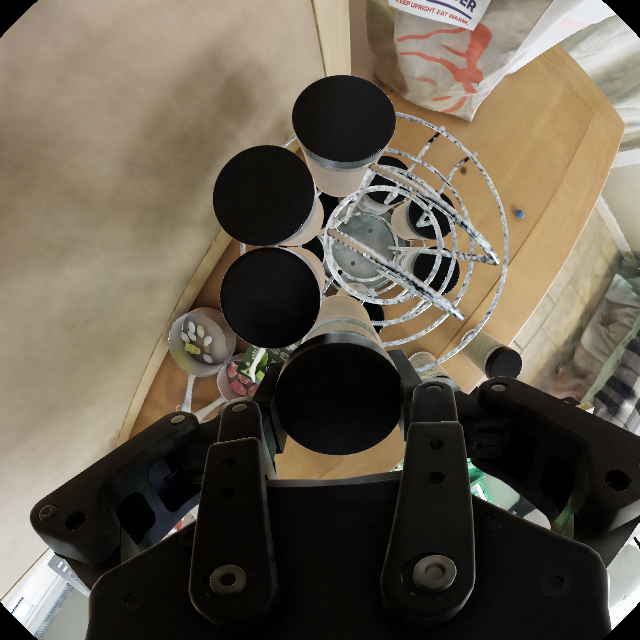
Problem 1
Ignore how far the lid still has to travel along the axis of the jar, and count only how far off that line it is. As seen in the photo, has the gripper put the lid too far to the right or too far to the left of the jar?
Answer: It has put it too far to the left.

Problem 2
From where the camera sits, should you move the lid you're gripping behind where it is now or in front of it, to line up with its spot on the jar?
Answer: Behind

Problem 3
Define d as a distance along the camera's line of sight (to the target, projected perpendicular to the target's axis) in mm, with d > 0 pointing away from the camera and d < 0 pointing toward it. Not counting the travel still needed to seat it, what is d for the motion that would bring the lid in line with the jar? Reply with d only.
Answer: 4.1
